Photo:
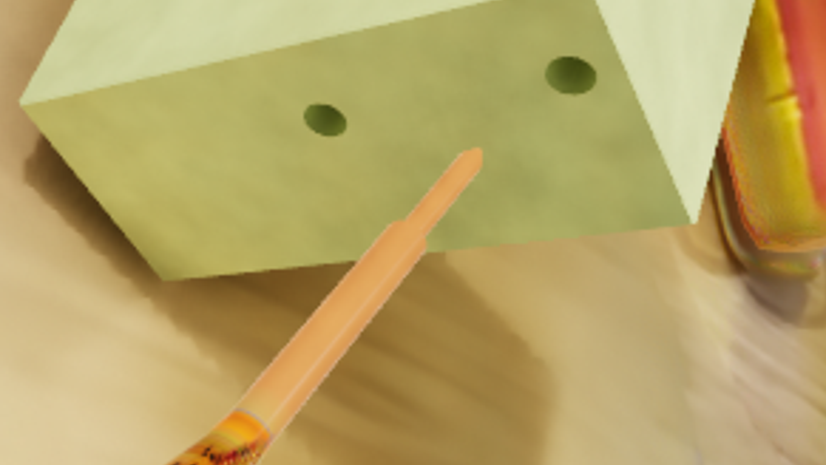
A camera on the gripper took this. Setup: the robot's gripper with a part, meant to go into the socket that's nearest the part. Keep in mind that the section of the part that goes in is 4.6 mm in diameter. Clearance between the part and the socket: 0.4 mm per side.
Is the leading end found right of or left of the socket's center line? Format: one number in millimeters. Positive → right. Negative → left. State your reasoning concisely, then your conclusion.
Leading end at (479, 150), socket at (570, 75)
Gap along the axis ≈ 11.4 mm
Pushed straight in, it lands at (507, 72)
Its miss has a component of 61.3 px left
Scale that way ≈ 9.59 px/mm
Offset = 61.3 / 9.59 = 6.4 mm
Final answer: -6.4

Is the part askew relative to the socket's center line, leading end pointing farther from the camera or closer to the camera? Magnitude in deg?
farther, 5°

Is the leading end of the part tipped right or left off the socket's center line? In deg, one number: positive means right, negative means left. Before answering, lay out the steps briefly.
Leading end at (479, 150)
30 mm back along its center line: (326, 335)
If it were straight, that would be at (396, 382)
The difference has a component of 80.9 px left
At about 10.68 px/mm, that's 80.9 / 10.68 = 7.6 mm
Its rear end leans asin(7.6 / 30) = 15° that way, so its leading end points right
Final answer: 15

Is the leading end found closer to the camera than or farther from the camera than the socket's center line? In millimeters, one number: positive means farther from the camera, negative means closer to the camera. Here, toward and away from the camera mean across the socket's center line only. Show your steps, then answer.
Leading end at (479, 150), socket at (570, 75)
Gap along the axis ≈ 11.4 mm
Pushed straight in, it lands at (507, 72)
Its miss has a component of 13.9 px farther from the camera
Scale that way ≈ 7.03 px/mm
Offset = 13.9 / 7.03 = 2.0 mm
Final answer: 2.0

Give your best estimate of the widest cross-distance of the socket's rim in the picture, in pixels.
53 px

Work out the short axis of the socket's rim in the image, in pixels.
38 px

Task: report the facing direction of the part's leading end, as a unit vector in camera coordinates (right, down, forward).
[0.58, -0.68, 0.45]

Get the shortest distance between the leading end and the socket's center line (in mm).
6.7 mm
